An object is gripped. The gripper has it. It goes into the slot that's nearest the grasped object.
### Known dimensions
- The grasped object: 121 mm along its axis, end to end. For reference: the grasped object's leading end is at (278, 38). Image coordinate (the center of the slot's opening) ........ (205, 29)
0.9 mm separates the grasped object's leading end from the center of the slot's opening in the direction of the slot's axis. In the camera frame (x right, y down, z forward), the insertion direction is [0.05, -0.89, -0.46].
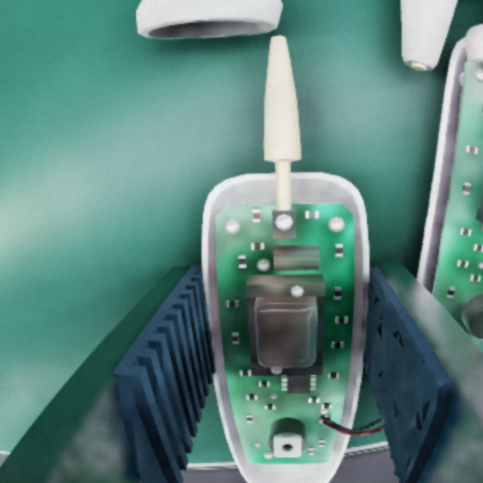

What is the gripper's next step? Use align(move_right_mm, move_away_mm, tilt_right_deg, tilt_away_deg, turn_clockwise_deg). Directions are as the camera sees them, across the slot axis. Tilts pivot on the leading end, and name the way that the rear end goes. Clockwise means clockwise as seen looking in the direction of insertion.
align(-13.4, -1.6, -4, 6, 0)
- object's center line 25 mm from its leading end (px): (282, 162)
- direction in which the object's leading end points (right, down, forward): [-0.03, -0.93, -0.36]
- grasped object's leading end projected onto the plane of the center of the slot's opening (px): (278, 34)
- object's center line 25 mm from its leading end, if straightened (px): (271, 161)
